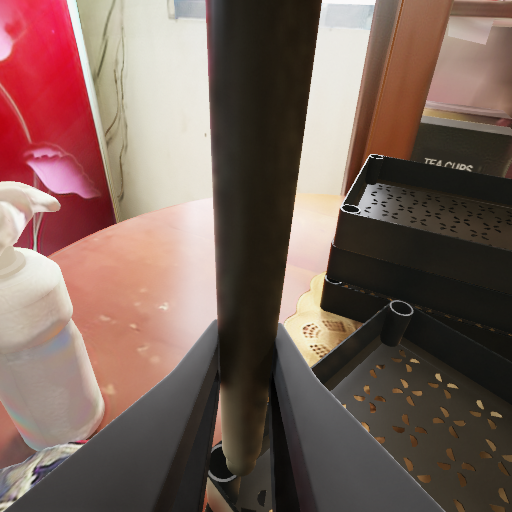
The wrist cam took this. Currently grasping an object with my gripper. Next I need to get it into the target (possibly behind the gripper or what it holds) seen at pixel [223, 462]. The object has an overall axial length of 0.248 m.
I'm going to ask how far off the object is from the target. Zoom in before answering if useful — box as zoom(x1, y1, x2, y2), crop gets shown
zoom(140, 380, 260, 500)
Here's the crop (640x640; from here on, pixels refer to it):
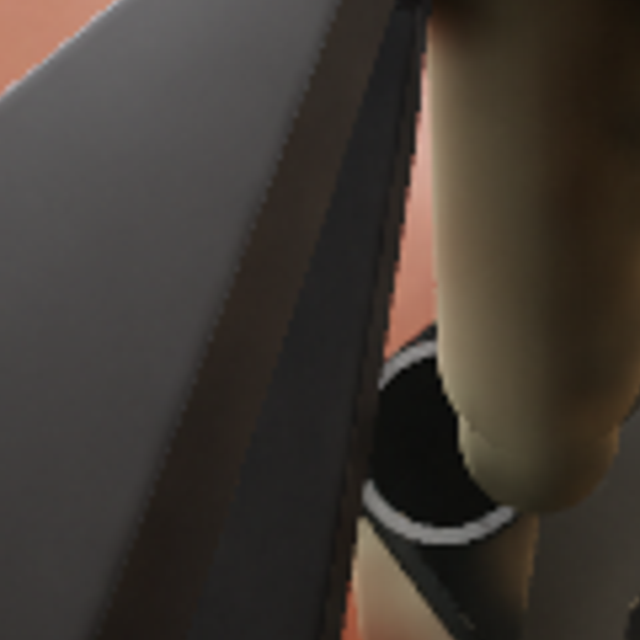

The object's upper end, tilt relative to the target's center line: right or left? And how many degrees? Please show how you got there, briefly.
Lower end at (539, 428)
50 mm back along its center line: (553, 138)
If it were straight, that would be at (567, 66)
The difference has a component of 12.0 px left
At about 14.47 px/mm, that's 12.0 / 14.47 = 0.8 mm
Its upper end leans asin(0.8 / 50) = 1° that way, so its lower end points right
=> Left, 1°

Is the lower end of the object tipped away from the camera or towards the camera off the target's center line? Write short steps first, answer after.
Lower end at (539, 428)
50 mm back along its center line: (553, 138)
If it were straight, that would be at (567, 66)
The difference has a component of 70.1 px towards the camera
At about 12.96 px/mm, that's 70.1 / 12.96 = 5.4 mm
Its upper end leans asin(5.4 / 50) = 6° that way, so its lower end points away from the camera
=> Away

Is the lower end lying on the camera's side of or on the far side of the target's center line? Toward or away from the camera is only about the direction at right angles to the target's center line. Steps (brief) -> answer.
Lower end at (539, 428), target at (447, 437)
Gap along the axis ≈ 5.7 mm
Pushed straight in, it lands at (536, 461)
Its miss has a component of 21.3 px towards the camera
Scale that way ≈ 12.08 px/mm
Offset = 21.3 / 12.08 = 1.8 mm
=> Camera's side

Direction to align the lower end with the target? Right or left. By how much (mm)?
Left, 7.9 mm

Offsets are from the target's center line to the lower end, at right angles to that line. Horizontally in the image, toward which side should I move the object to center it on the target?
The left.
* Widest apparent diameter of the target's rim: 170 px
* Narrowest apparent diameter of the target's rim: 158 px
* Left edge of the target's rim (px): (366, 435)
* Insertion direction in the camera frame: [-0.06, 0.83, 0.55]
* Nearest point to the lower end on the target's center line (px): (448, 404)
